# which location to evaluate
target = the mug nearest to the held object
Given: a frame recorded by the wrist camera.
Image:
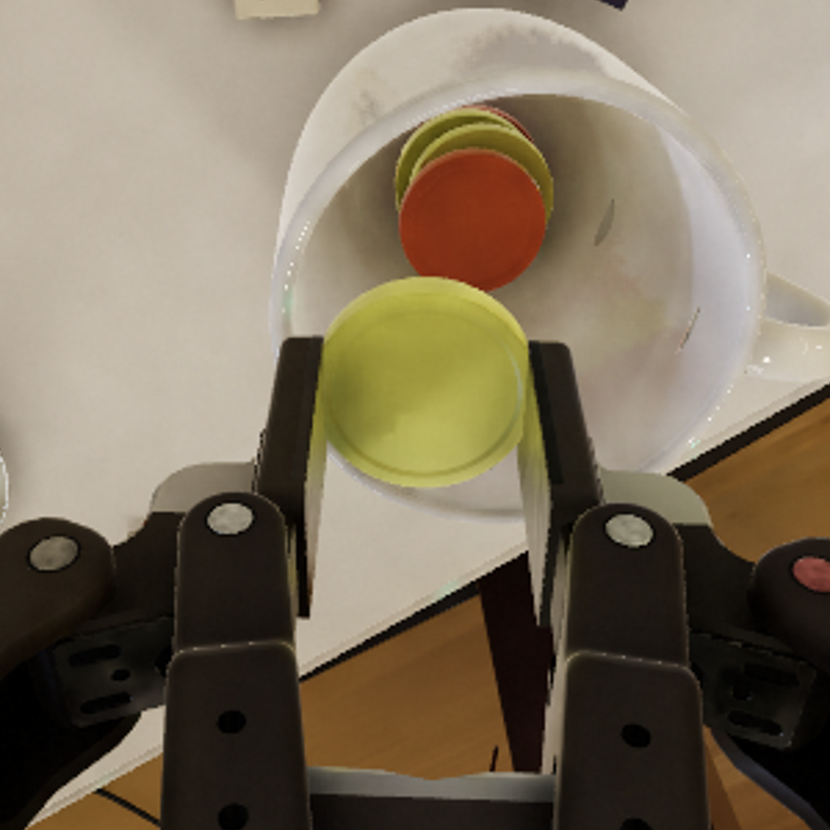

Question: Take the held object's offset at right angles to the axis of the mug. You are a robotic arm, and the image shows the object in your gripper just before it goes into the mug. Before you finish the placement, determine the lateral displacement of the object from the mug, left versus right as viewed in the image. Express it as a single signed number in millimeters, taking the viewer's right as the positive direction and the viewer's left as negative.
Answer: -16.3 mm

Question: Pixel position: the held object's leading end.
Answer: (423, 377)

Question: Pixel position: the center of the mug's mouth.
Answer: (517, 325)

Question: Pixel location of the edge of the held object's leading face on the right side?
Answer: (531, 353)

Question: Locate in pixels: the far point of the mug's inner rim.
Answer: (558, 507)

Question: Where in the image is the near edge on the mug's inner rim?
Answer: (468, 100)

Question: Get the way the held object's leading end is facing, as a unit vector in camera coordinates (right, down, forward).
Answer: [0.05, -0.50, 0.86]

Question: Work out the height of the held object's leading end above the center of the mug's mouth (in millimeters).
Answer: 18.2 mm

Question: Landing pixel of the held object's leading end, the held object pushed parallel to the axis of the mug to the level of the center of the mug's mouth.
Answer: (416, 326)
